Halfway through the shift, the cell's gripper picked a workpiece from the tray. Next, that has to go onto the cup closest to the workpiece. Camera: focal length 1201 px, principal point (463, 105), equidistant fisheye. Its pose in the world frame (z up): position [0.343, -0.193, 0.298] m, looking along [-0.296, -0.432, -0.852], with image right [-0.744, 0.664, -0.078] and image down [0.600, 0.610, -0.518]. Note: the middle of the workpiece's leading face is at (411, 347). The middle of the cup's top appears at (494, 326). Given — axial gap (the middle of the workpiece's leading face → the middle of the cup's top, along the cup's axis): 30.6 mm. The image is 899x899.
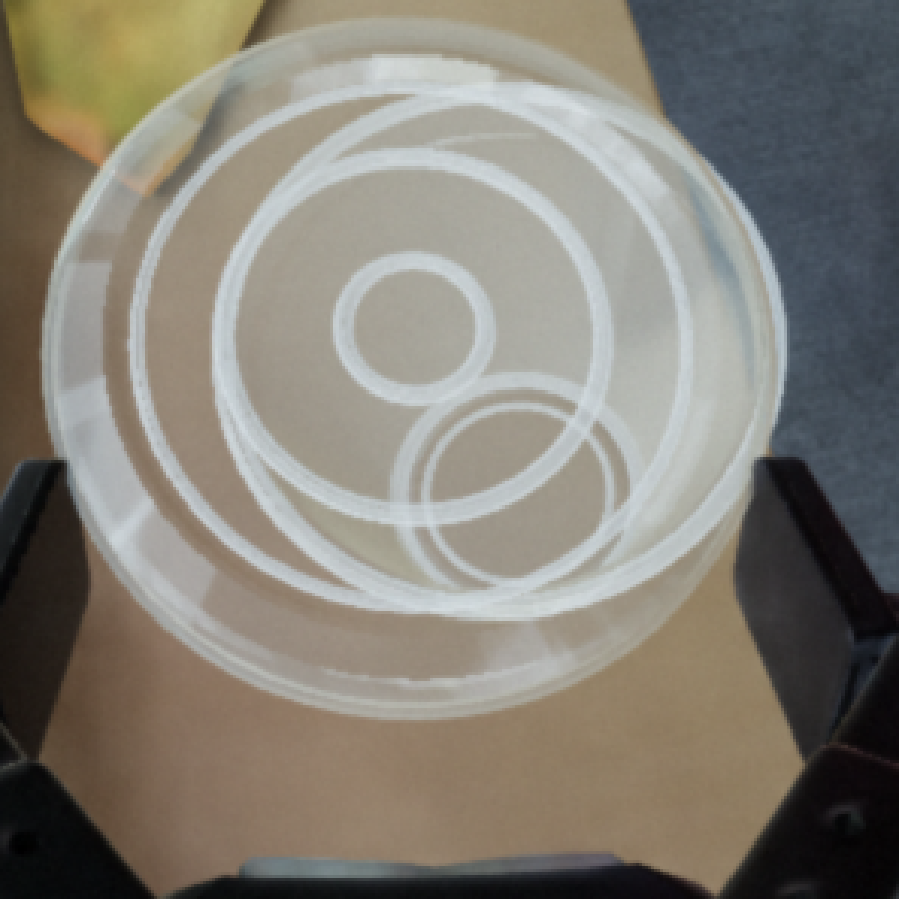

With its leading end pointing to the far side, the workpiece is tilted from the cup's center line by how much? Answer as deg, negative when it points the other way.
+3
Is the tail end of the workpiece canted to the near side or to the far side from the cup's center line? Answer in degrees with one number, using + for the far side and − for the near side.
-3
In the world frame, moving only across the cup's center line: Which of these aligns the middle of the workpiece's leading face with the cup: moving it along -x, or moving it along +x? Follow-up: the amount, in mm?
16 mm -x
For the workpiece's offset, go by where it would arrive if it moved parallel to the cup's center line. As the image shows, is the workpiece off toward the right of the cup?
No
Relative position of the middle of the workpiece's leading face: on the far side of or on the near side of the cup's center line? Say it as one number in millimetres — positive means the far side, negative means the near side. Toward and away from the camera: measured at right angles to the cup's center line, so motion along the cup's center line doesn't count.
-12
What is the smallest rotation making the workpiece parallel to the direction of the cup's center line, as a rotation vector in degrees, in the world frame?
[7, 6, 0]
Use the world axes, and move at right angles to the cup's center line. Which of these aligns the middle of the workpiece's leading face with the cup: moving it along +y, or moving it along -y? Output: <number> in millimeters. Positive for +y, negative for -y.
-4
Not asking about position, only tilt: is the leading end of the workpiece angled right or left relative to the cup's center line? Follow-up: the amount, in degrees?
9° left
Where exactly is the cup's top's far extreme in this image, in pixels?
(433, 87)
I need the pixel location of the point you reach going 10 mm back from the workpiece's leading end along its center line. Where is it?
(415, 321)
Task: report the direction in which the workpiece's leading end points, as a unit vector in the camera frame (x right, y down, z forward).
[-0.09, 0.50, 0.86]
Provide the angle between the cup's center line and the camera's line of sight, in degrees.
21
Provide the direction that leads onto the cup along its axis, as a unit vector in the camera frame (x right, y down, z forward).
[0.08, 0.52, 0.85]
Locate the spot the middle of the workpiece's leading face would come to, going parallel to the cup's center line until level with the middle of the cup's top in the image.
(435, 413)
